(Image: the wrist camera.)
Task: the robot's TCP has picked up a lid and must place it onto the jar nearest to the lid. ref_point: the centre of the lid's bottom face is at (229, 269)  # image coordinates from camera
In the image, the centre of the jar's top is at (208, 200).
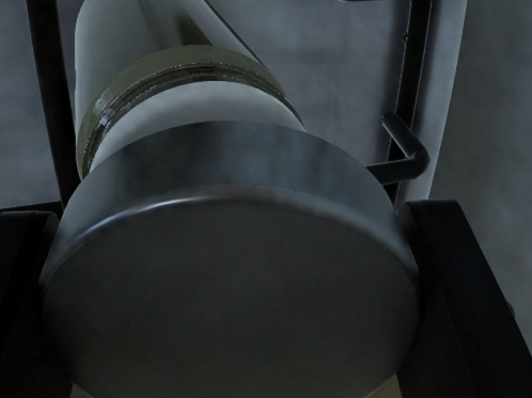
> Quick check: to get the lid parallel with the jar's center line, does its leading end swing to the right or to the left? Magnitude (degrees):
left, 14.4°
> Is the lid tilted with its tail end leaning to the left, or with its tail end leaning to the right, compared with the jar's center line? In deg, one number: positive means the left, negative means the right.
14.4
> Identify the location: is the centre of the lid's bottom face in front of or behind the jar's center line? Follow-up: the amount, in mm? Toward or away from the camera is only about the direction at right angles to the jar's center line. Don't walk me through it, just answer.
in front, 4.6 mm
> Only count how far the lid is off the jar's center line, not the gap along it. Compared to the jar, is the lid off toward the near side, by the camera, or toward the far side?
Toward the near side, 4.6 mm.
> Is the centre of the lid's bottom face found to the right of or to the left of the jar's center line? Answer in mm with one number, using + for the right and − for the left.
-0.9
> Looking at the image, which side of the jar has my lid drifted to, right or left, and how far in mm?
Left, 0.9 mm
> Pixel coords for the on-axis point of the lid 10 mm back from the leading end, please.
(230, 330)
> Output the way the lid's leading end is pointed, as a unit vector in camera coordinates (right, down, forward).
[0.01, -0.51, 0.86]
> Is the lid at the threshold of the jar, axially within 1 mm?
no
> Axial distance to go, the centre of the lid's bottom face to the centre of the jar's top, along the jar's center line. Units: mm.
20.5 mm
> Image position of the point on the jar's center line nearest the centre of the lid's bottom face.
(244, 288)
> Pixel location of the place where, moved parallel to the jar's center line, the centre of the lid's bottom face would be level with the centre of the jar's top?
(195, 182)
